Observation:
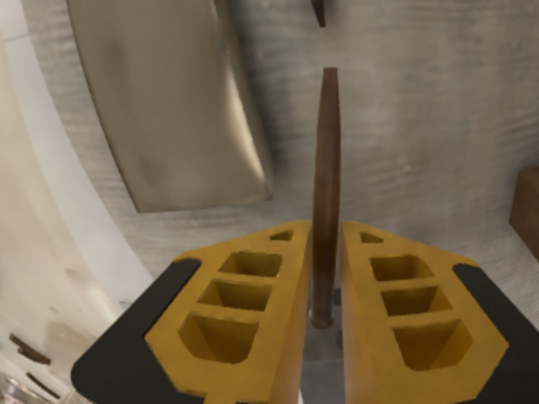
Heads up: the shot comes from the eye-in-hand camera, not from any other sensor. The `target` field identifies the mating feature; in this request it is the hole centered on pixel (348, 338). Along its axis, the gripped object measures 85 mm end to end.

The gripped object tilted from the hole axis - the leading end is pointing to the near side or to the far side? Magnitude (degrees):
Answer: 0°

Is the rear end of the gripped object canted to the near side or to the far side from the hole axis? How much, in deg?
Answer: 0°

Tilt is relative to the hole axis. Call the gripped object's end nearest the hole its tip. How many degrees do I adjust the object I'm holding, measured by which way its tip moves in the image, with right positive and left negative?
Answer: 4°

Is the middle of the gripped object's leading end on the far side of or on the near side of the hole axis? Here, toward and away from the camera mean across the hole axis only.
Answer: Near side

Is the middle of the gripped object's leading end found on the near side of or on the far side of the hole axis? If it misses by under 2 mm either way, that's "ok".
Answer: Near side
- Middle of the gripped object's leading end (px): (321, 321)
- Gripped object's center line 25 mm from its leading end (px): (323, 273)
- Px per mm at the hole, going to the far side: 2.1
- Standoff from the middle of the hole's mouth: 18.5 mm
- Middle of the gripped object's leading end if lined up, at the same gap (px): (349, 311)
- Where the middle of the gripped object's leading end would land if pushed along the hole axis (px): (323, 347)
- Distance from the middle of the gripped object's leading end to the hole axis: 10.2 mm
